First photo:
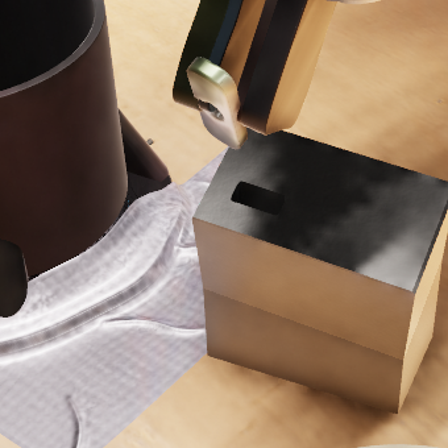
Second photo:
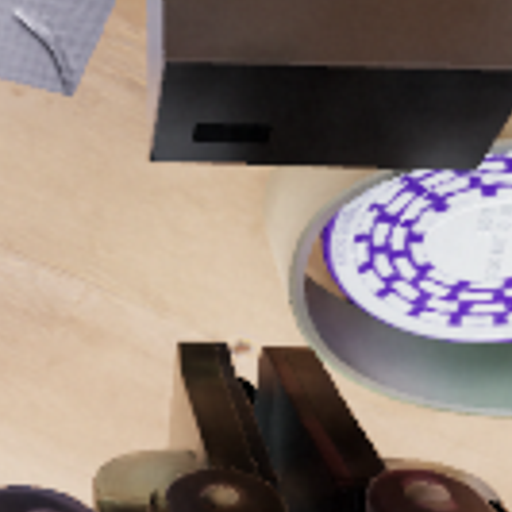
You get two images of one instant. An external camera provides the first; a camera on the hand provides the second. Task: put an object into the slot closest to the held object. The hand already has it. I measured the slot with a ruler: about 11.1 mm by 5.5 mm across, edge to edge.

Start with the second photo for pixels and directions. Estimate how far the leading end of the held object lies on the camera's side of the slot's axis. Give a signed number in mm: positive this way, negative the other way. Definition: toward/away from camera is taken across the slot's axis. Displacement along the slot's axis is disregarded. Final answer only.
-9
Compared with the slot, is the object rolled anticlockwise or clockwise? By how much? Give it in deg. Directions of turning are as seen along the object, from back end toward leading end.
clockwise, 14.3°
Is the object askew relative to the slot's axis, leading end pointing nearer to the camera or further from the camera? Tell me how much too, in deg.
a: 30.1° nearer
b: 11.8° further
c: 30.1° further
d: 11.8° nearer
d
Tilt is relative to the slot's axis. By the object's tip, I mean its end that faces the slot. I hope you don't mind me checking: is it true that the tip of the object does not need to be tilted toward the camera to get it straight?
Yes
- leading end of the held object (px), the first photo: (227, 137)
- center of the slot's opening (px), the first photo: (258, 198)
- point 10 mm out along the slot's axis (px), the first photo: (256, 172)
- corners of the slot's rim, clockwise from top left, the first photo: (239, 180), (287, 195), (277, 216), (229, 200)
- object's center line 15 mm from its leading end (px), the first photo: (217, 102)
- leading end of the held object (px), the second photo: (226, 375)
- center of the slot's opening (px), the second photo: (231, 133)
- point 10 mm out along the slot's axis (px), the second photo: (234, 194)
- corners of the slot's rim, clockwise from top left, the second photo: (195, 122), (273, 125), (267, 144), (191, 141)
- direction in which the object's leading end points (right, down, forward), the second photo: [0.02, -0.94, 0.33]
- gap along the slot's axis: 33 mm
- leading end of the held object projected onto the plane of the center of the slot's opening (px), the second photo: (217, 163)
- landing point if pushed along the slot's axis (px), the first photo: (237, 230)
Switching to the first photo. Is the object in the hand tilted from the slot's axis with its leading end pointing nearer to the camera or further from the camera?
further
